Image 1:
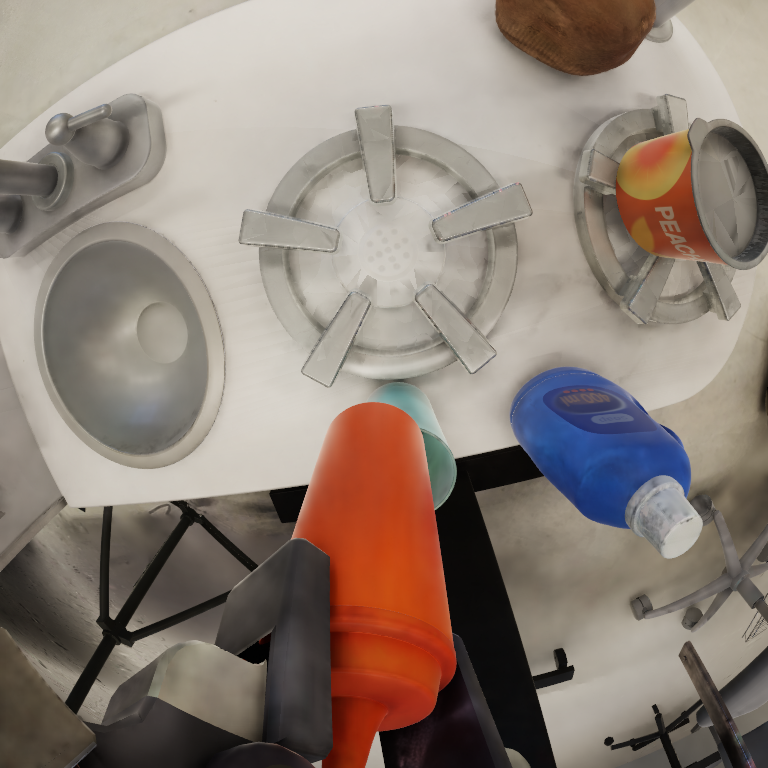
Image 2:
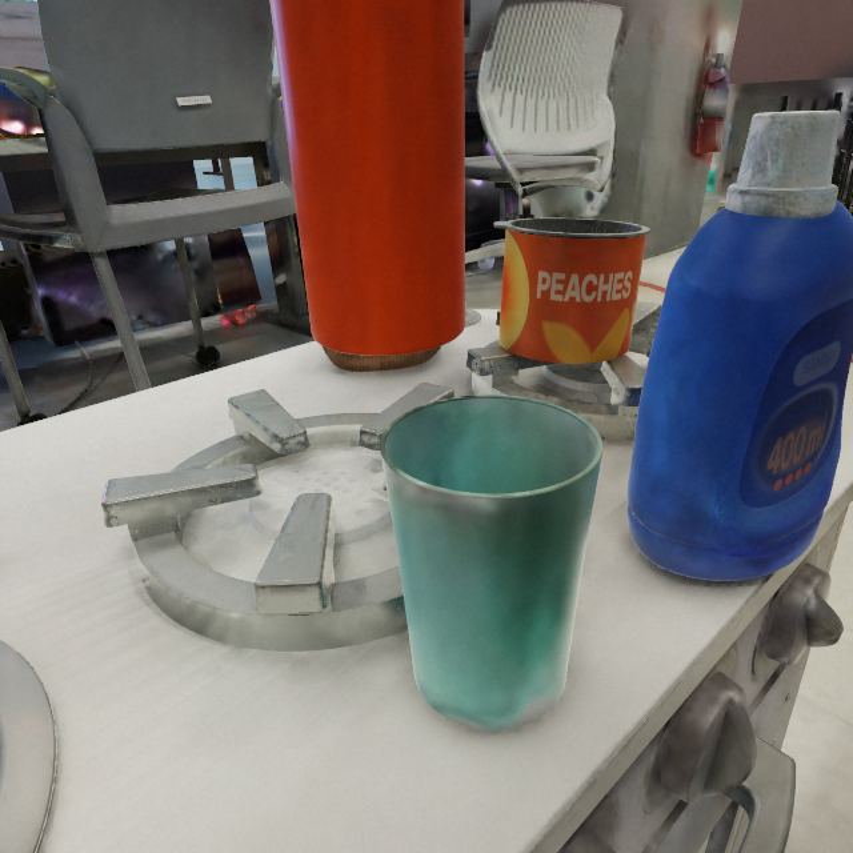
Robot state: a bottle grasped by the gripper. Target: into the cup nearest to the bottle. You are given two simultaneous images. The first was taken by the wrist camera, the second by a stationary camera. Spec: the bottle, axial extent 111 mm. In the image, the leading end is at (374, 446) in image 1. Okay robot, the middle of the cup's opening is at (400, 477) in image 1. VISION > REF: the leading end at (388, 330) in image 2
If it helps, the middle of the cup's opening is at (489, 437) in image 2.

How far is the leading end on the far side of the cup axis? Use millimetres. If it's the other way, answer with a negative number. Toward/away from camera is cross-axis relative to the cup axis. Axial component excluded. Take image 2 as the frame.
15.9
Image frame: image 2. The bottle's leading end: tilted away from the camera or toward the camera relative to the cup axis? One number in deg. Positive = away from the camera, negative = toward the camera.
1.2
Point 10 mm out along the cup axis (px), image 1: (401, 490)
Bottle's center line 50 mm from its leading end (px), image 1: (365, 547)
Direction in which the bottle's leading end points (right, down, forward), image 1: [0.02, -0.34, 0.94]
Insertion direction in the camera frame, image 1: [0.01, -0.32, 0.95]
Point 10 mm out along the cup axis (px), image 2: (489, 394)
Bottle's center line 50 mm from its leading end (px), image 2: (372, 74)
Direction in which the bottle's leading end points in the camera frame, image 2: [0.03, 0.89, 0.45]
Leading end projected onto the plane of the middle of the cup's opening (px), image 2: (394, 410)
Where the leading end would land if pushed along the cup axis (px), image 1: (376, 423)
